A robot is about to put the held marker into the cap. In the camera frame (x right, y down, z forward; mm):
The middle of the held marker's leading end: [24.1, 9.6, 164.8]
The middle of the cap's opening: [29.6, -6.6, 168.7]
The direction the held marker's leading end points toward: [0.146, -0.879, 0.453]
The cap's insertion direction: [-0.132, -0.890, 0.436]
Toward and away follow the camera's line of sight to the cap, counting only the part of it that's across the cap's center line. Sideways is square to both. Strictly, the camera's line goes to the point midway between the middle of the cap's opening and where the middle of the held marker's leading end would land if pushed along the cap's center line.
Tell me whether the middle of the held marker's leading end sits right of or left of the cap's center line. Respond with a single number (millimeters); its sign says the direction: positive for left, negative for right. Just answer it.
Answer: 8.3

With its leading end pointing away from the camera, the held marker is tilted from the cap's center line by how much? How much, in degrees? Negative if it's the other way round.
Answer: 5

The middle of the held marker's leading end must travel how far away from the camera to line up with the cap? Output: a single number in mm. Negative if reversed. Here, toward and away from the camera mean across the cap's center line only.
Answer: -1.7

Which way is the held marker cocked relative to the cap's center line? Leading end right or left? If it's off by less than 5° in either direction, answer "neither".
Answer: Right
